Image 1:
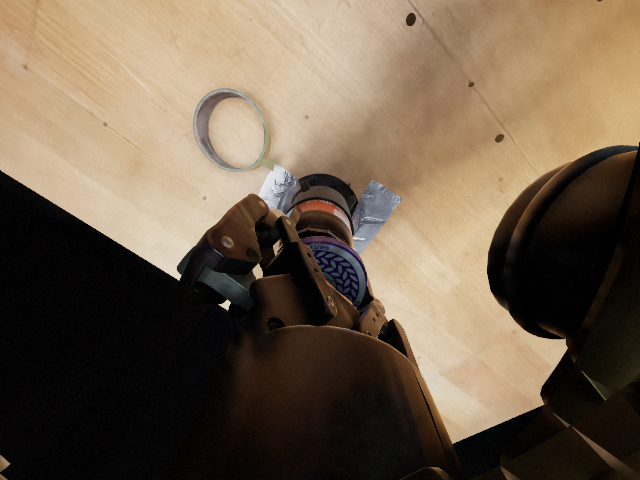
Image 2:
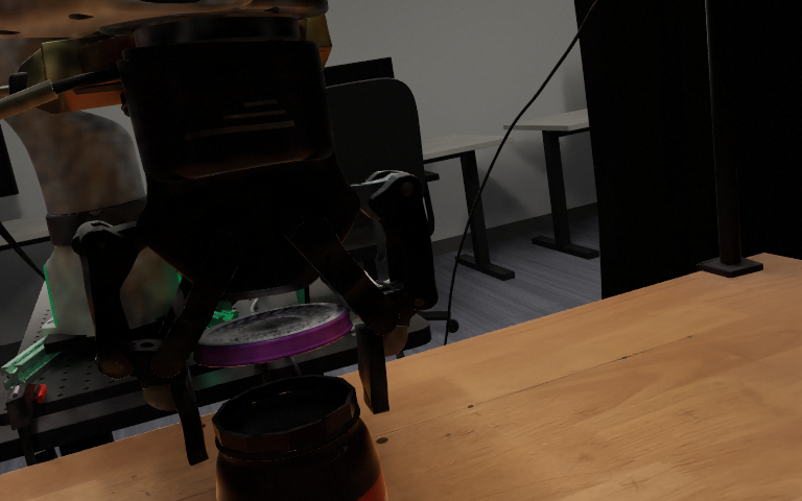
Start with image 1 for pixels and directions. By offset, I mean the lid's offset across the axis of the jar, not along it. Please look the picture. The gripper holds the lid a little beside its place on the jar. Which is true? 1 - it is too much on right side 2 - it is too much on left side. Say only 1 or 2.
1

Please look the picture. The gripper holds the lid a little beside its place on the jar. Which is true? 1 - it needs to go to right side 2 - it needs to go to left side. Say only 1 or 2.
2

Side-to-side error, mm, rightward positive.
5 mm

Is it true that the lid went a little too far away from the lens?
No

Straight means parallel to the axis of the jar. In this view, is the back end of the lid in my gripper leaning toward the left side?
No

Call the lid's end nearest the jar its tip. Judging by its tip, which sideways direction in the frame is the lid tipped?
Left

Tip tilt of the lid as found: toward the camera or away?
As found, the tip is tilted 3° away from the camera.

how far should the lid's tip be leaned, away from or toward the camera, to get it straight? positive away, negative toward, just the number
-3°
